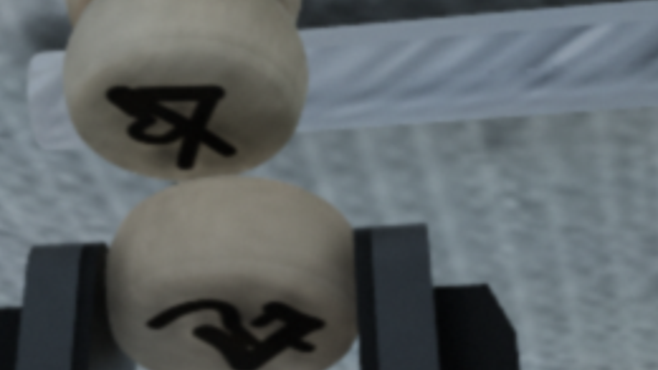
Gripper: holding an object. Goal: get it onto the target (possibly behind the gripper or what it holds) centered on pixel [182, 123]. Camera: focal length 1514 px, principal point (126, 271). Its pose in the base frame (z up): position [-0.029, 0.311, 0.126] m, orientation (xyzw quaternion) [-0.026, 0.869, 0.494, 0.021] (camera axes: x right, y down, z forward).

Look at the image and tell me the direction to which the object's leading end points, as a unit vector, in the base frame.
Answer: [0.01, 0.02, -1.00]

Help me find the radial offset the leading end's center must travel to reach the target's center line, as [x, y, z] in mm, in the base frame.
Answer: [5.8, -1.3, 0.0]

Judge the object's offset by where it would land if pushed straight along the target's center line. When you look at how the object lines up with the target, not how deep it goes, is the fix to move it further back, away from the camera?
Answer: No

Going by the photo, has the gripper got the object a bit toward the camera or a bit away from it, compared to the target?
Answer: A bit away from the camera, 2 mm.

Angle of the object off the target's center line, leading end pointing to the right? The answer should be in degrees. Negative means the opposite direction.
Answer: 0

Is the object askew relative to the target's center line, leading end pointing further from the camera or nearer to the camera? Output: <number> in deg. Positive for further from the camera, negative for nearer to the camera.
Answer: 1

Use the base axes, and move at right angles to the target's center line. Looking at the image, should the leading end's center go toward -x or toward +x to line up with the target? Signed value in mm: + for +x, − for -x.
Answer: 6

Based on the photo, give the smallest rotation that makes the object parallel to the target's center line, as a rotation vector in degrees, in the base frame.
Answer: [-1, 0, 0]

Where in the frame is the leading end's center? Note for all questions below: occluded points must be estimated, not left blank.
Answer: (235, 238)

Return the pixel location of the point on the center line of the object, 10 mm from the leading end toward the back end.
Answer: (233, 327)

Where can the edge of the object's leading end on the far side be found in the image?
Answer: (231, 301)

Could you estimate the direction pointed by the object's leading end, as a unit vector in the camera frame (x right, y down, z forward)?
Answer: [0.05, -0.85, 0.53]

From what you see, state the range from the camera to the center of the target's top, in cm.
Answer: 15.5 cm

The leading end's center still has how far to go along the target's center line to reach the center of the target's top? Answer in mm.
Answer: 13 mm

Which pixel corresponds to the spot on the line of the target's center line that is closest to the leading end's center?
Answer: (177, 227)

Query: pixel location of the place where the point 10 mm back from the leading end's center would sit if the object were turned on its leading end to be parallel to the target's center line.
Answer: (232, 328)

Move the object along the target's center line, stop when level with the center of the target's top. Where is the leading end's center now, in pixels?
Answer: (238, 134)

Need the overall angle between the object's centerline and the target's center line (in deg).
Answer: 1
